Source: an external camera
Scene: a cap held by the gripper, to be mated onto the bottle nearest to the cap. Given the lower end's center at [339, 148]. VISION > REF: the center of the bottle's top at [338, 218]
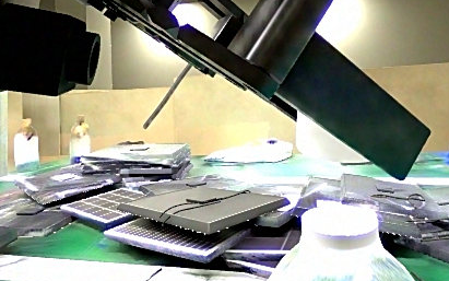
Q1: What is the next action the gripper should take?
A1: Tilt the cap's tail end 4 degrees left and 7 degrees to the far side, pivoting on its lower end. Move the cap 2 mm left and 2 mm to the near side. Then guide it straight on.

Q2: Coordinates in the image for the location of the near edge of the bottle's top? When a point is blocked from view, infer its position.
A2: [339, 235]

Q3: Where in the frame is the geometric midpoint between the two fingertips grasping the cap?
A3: [369, 136]

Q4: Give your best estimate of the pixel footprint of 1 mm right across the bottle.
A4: 2.5

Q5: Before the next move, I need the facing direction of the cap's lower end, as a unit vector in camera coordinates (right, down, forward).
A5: [0.01, 1.00, 0.07]

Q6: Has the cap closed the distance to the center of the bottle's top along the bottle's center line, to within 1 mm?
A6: no

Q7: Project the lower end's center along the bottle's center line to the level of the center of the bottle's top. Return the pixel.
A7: [344, 217]
